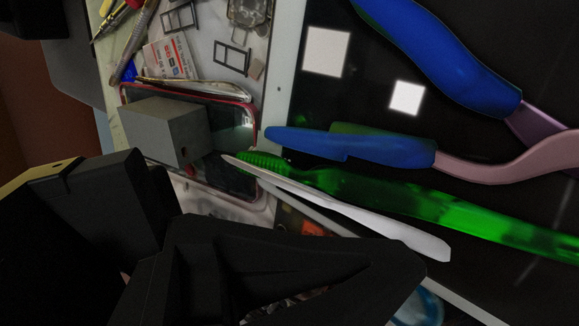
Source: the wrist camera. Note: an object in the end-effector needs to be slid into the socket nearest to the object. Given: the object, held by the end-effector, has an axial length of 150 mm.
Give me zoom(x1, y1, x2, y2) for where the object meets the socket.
zoom(160, 70, 260, 170)
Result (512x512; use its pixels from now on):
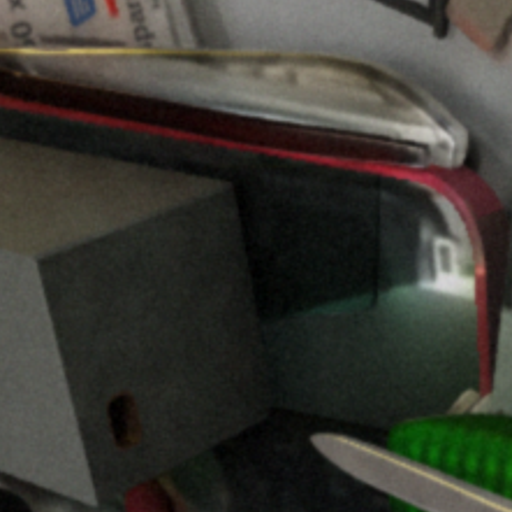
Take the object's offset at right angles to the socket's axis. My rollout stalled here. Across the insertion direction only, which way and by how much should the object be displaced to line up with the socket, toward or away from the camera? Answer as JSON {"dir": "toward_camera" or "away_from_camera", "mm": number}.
{"dir": "toward_camera", "mm": 3.9}
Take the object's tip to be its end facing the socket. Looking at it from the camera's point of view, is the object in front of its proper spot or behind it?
behind
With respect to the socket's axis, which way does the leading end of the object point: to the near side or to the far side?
far side
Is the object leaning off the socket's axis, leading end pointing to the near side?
no
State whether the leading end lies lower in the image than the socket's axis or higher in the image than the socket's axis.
higher
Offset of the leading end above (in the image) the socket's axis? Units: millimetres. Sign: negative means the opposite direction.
5.3
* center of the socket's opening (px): (124, 420)
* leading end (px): (312, 439)
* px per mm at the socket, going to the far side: 5.8
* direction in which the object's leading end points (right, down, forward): [-0.62, -0.21, 0.75]
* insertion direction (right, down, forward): [-0.83, -0.23, 0.52]
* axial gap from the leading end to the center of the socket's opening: 30.6 mm
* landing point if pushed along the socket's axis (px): (158, 391)
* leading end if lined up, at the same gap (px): (278, 471)
